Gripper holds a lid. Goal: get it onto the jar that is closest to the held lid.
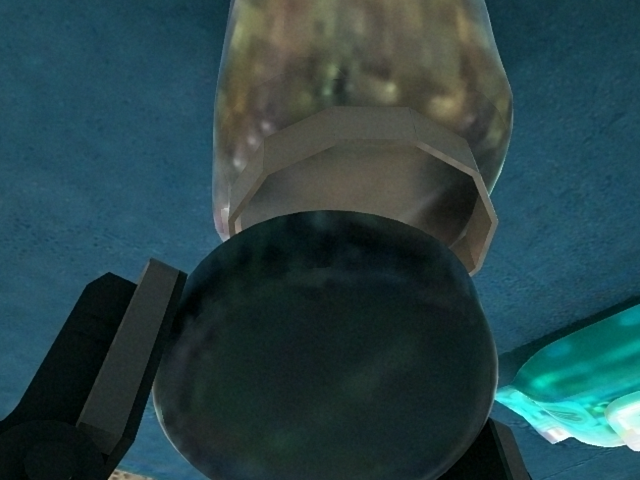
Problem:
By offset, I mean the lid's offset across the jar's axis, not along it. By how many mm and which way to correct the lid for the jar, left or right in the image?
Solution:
9 mm right

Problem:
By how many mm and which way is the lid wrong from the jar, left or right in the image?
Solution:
9 mm left

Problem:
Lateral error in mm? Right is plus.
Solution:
-9 mm

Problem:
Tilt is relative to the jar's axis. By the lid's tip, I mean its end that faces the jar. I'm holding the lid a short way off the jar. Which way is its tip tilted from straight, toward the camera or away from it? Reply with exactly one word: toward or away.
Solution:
away

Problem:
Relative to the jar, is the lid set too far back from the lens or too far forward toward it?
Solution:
Too far back from the lens, 6 mm.

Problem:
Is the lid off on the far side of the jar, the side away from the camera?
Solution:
Yes

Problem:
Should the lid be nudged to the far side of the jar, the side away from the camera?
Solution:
No
